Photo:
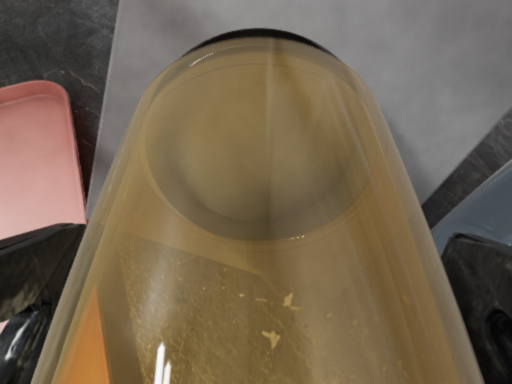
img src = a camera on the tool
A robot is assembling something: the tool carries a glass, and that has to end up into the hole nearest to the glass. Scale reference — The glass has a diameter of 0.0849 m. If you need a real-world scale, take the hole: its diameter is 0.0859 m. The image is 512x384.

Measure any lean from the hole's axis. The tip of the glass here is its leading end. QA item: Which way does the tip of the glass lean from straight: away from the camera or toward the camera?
The tip leans 13° toward the camera.
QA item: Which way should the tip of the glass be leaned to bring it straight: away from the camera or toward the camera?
The tip should be leaned 13° away from the camera.
